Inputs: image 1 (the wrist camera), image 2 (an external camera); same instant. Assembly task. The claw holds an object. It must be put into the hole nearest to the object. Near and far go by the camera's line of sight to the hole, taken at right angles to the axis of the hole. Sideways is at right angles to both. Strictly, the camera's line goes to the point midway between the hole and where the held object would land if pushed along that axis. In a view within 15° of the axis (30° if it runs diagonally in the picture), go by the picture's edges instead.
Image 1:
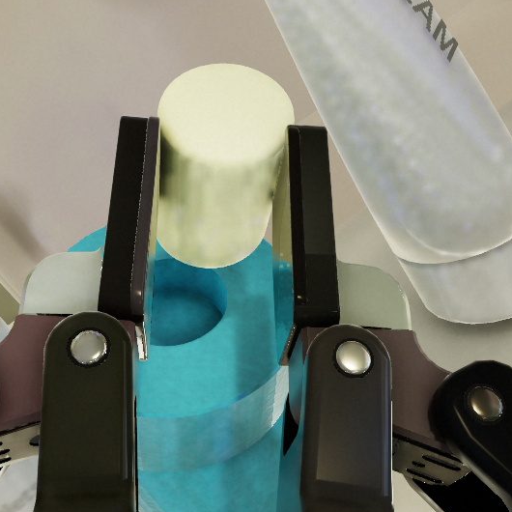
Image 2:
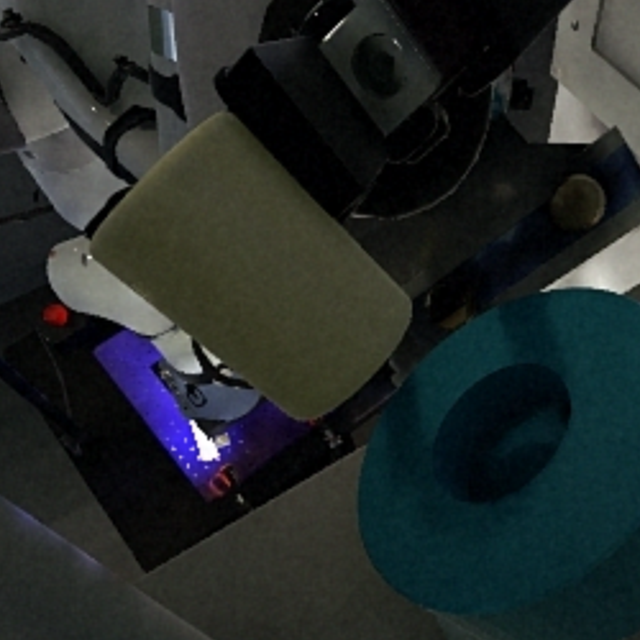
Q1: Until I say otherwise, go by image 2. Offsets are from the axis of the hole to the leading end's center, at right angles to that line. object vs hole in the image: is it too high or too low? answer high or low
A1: low
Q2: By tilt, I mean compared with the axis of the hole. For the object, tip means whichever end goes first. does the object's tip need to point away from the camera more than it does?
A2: yes
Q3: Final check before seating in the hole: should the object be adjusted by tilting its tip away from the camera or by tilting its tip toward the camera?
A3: It should be adjusted by tilting its tip 12° away from the camera.
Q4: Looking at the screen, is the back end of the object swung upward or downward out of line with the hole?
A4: upward
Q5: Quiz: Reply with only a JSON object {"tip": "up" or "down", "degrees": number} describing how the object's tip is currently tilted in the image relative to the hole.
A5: {"tip": "down", "degrees": 2}
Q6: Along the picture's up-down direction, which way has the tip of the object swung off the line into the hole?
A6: Downward
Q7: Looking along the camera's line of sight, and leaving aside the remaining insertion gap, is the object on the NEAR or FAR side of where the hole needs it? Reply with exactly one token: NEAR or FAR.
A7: FAR
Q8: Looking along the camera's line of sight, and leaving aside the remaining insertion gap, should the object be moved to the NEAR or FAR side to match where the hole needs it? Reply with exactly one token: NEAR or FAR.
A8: NEAR
